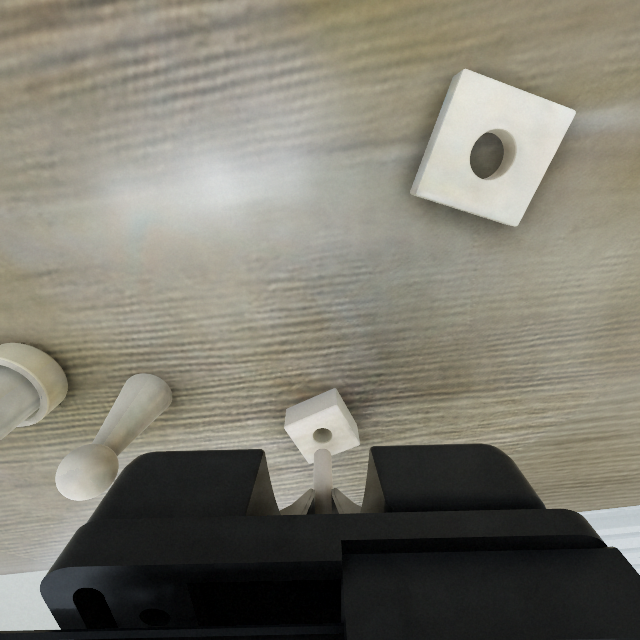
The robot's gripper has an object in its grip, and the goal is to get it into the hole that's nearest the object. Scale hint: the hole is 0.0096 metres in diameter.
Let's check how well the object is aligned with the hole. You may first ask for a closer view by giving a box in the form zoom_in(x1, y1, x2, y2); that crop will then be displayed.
zoom_in(270, 400, 400, 530)
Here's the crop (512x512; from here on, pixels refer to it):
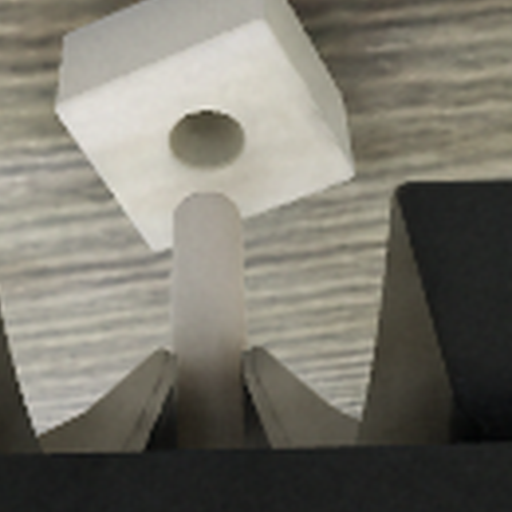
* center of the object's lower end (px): (206, 215)
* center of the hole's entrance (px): (207, 142)
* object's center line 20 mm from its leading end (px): (207, 350)
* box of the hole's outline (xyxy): [169, 113, 244, 171]
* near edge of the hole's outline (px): (206, 113)
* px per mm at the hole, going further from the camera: 6.0
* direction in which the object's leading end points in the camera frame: [0.00, -0.40, 0.92]
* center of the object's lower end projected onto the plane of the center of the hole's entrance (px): (206, 187)
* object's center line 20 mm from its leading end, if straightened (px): (211, 349)

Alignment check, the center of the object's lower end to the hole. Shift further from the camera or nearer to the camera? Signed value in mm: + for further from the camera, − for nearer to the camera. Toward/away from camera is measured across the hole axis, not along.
-7.5

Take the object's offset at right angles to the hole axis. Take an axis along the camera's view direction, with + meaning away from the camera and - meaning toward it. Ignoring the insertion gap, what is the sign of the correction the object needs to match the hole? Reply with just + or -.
-
